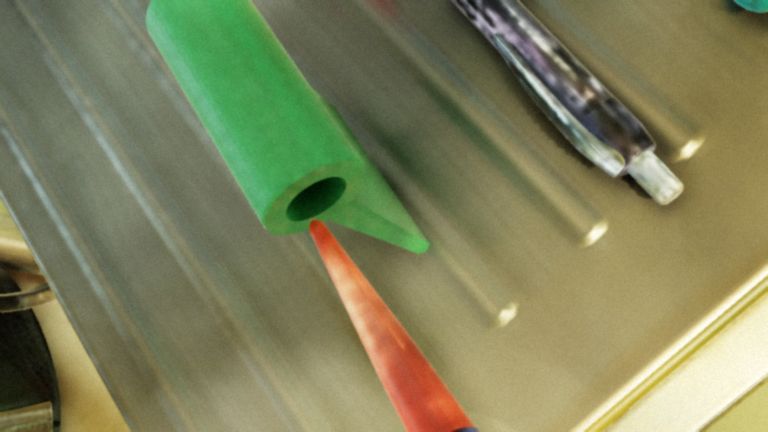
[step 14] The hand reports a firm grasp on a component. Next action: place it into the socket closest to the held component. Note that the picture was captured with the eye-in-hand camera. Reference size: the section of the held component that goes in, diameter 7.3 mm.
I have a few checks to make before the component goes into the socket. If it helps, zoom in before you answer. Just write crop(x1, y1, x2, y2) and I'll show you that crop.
crop(220, 130, 460, 370)
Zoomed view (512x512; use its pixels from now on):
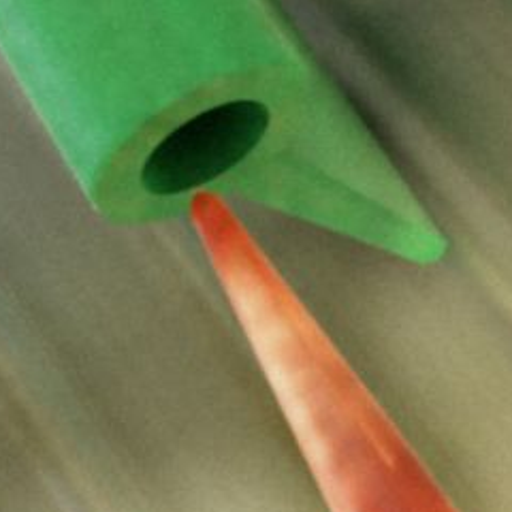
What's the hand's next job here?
Swing the component's tail end 22° farther from the camera, pivoting on its leading end. Shift the component 2.6 mm right and 1.7 mm closer to the camera. Then slide it straight in.
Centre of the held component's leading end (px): (192, 186)
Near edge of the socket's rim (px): (189, 120)
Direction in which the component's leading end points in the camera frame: [-0.44, -0.59, 0.68]
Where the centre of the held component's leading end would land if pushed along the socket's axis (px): (184, 172)
